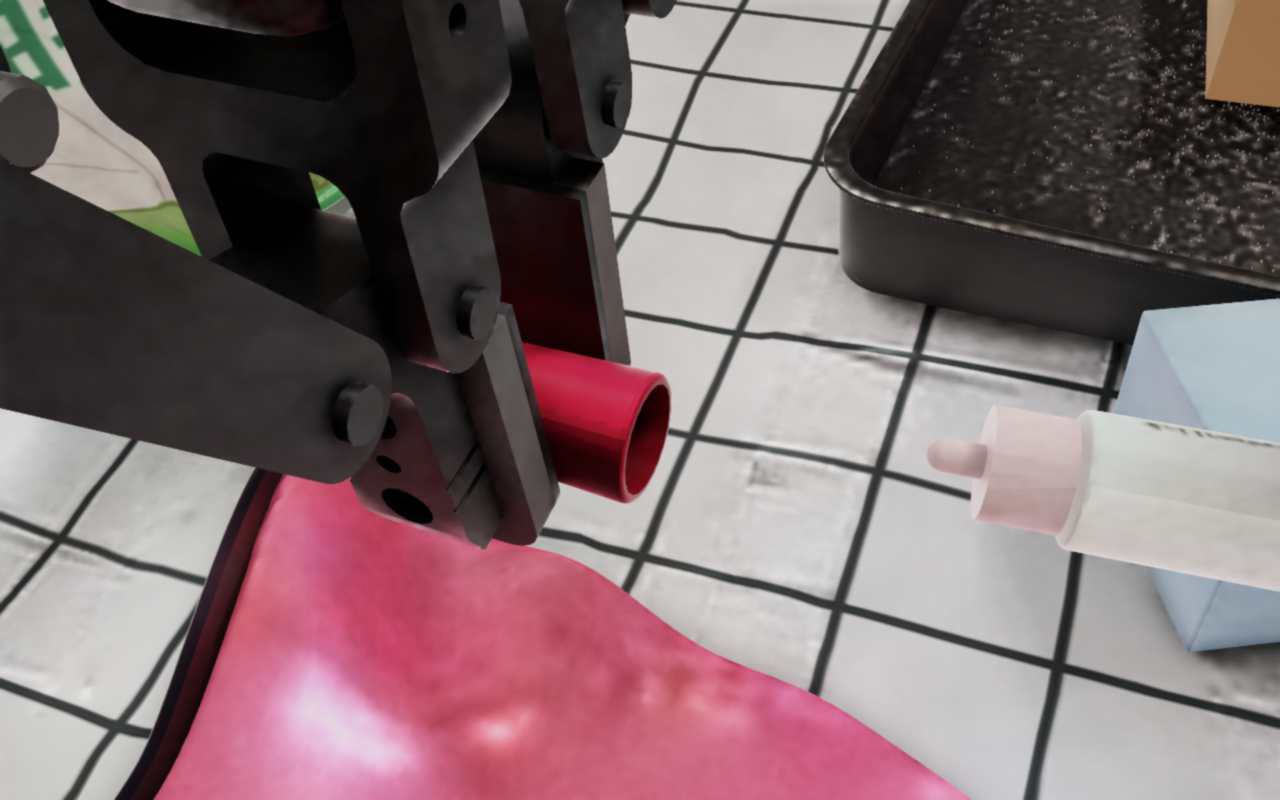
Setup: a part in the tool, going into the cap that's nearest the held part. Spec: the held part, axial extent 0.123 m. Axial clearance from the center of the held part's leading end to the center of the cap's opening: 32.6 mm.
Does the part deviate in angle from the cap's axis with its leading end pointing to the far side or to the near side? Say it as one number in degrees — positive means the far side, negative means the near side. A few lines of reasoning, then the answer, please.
If it were straight, the part would be seen about 86° from end-on
It's seen about 95° from end-on
Its tail end leans 95 - 86 = 9° to the far side, so its leading end points to the near side
=> -9

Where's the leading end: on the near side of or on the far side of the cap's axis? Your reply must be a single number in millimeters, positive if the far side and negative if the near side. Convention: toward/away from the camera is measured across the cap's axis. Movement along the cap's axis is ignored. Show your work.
Leading end at [926, 451], cap at [648, 439]
Gap along the axis ≈ 32.6 mm
Pushed straight in, it lands at [647, 379]
Its miss has a component of 15.7 px to the near side
Scale that way ≈ 2.52 px/mm
Offset = 15.7 / 2.52 = 6.2 mm
=> -6.2

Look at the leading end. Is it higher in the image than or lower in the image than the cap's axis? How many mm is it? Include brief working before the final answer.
Leading end at [926, 451], cap at [648, 439]
Gap along the axis ≈ 32.6 mm
Pushed straight in, it lands at [647, 379]
Its miss has a component of 58.3 px toward the top of the picture
Scale that way ≈ 8.43 px/mm
Offset = 58.3 / 8.43 = 6.9 mm
=> higher, 6.9 mm

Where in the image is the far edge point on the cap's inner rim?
[663, 442]

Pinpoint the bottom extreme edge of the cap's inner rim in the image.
[633, 495]

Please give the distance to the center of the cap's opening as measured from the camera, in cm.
14.4 cm

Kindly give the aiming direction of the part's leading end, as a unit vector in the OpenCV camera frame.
[-0.97, -0.18, 0.15]

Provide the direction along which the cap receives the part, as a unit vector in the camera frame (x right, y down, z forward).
[-0.92, -0.24, 0.31]
